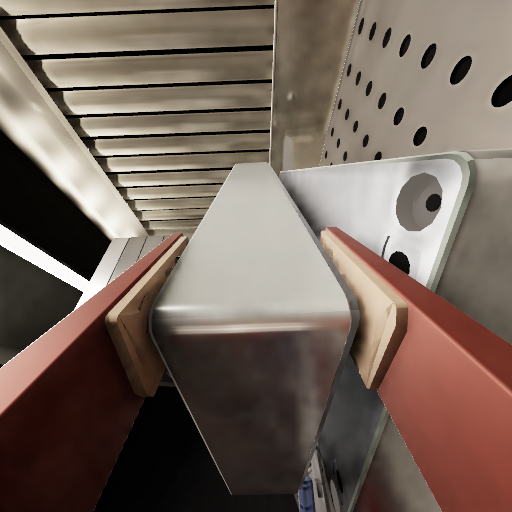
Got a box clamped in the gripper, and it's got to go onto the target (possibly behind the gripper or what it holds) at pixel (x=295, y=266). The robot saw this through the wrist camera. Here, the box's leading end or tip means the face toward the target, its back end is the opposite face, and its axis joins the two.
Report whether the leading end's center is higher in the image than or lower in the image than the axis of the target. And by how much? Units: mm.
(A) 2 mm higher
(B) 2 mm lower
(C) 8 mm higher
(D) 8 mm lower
B
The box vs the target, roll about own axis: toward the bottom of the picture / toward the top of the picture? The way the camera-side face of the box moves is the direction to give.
Down
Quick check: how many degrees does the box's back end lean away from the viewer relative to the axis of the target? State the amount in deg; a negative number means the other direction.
0.2
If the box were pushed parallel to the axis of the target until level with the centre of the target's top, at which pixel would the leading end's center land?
(293,268)
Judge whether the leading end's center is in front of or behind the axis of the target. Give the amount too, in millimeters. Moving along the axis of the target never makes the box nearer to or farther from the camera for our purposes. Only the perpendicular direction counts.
Hard to tell from this view: probably between 1 mm in front and 18 mm behind. A closer look or another angle would help.
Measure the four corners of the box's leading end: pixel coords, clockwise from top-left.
(268,162), (364,310), (300,490), (269,264)
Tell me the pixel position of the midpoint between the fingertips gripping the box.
(255,261)
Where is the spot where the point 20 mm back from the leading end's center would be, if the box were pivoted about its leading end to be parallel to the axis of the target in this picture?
(258,269)
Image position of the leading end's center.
(279,269)
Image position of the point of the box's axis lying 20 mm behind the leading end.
(258,270)
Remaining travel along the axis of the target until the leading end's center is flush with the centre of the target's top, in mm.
13 mm
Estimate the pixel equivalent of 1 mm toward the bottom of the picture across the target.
1.1
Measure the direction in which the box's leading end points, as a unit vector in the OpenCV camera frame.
[1.00, -0.05, -0.01]
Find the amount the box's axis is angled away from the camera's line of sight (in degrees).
83.8°
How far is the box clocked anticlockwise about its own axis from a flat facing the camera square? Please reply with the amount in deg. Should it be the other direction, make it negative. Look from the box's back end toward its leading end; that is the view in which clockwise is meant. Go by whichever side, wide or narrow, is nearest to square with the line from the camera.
-35.6
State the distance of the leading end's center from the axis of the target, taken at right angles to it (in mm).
10 mm
